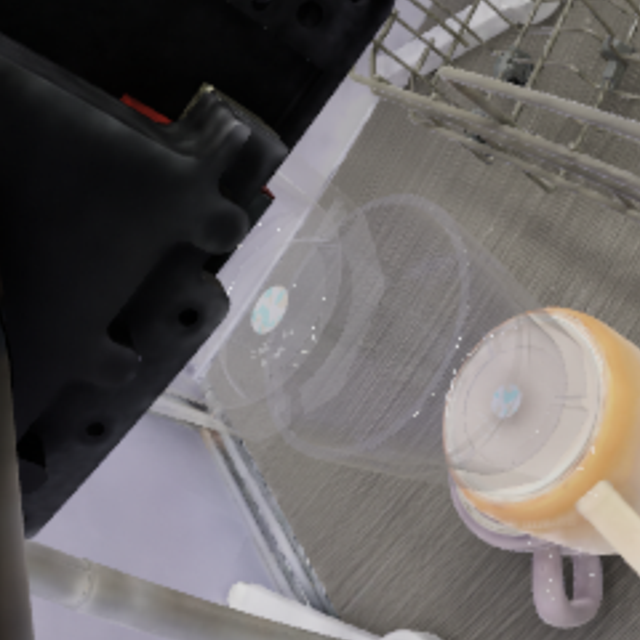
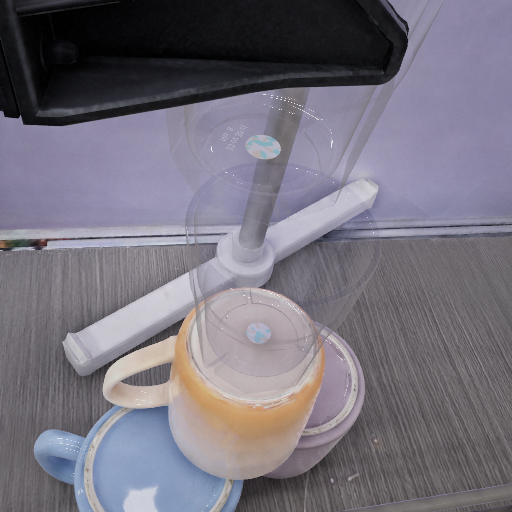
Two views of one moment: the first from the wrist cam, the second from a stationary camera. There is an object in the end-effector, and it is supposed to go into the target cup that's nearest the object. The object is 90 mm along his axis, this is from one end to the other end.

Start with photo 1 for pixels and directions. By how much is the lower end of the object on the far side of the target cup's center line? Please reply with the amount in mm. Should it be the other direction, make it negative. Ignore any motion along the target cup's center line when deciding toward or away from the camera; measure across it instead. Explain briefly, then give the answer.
Photo 1: leading end at [285, 318], target cup at [356, 322]
Photo 2: leading end at [261, 158], target cup at [284, 226]
Let g be the gap along the axis, d the offset away from photo 1's camera, and s the offset downward in photo 1
s ≈ 7.9 mm
In photo 1 it looks 16.8 mm out along the axis: 0.77 g + 0.64 d - 0.02 s = 16.8
In photo 2 it looks -14.9 mm across the axis (right is positive): 0.83 d - 0.55 s = -14.9
Solving: g = 32.6 mm, d = -12.7 mm
Answer: -12.7

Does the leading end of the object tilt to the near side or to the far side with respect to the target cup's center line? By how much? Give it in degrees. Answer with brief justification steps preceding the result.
Leading end at [285, 318]
10 mm back along its center line: [257, 302]
If it were straight, that would be at [256, 304]
The difference has a component of 0.3 px to the near side
At about 2.12 px/mm, that's 0.3 / 2.12 = 0.1 mm
Its rear end leans asin(0.1 / 10) = 1° that way, so its leading end points to the far side
Answer: 1 deg to the far side

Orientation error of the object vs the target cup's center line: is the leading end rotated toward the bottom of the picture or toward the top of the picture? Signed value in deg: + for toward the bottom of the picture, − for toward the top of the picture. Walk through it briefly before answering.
Leading end at [285, 318]
10 mm back along its center line: [257, 302]
If it were straight, that would be at [256, 304]
The difference has a component of 2.0 px toward the top of the picture
At about 4.0 px/mm, that's 2.0 / 4.0 = 0.5 mm
Its rear end leans asin(0.5 / 10) = 3° that way, so its leading end points toward the bottom of the picture
Answer: 3

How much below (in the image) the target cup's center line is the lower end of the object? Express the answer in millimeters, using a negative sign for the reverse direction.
7.9

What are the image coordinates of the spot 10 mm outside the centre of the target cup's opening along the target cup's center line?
[333, 309]

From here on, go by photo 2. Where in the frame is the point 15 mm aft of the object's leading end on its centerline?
[266, 127]

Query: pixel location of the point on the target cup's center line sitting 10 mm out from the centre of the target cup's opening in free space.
[288, 209]

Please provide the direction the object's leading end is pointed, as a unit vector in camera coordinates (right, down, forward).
[-0.13, 0.60, 0.79]

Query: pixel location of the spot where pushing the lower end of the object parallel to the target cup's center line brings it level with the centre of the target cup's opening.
[250, 218]

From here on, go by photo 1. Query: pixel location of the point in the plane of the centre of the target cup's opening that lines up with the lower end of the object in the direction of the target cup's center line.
[369, 359]
